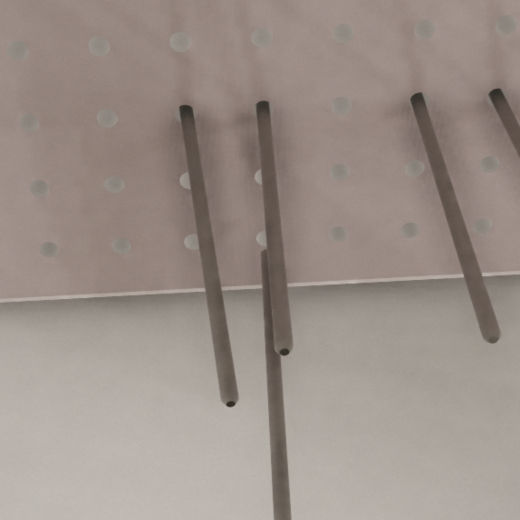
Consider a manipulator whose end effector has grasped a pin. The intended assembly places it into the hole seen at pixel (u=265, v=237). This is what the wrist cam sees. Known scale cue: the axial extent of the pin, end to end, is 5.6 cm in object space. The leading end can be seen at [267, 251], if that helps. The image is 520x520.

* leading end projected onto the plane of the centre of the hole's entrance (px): [264, 215]
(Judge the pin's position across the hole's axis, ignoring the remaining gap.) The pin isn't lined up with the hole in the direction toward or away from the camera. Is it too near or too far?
Too near
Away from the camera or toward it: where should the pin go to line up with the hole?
Away from it
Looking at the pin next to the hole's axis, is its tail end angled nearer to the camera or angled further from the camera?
further
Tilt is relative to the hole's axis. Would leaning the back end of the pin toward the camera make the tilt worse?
No
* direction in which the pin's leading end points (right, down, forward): [-0.03, -0.59, 0.81]
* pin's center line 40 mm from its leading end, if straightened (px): [285, 488]
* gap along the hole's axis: 8.7 mm
